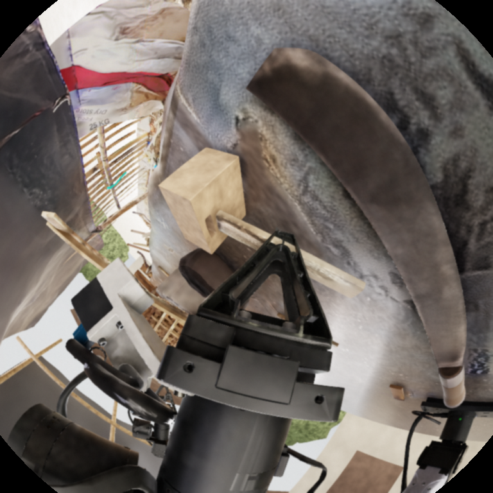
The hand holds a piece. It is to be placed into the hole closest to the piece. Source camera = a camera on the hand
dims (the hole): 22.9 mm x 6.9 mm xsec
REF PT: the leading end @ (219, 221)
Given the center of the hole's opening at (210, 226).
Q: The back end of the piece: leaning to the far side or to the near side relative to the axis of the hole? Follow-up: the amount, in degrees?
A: 6° to the far side
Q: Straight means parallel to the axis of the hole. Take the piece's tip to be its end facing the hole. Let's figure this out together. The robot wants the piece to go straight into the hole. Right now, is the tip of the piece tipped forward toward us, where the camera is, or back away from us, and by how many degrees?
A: Forward toward us, 6 degrees.
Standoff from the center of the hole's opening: 4.3 mm
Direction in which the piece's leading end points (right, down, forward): [-0.86, -0.44, 0.25]
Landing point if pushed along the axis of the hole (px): (215, 218)
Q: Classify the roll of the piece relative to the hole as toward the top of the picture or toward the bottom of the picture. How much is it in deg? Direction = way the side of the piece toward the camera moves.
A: 1° down
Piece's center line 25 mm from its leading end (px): (248, 235)
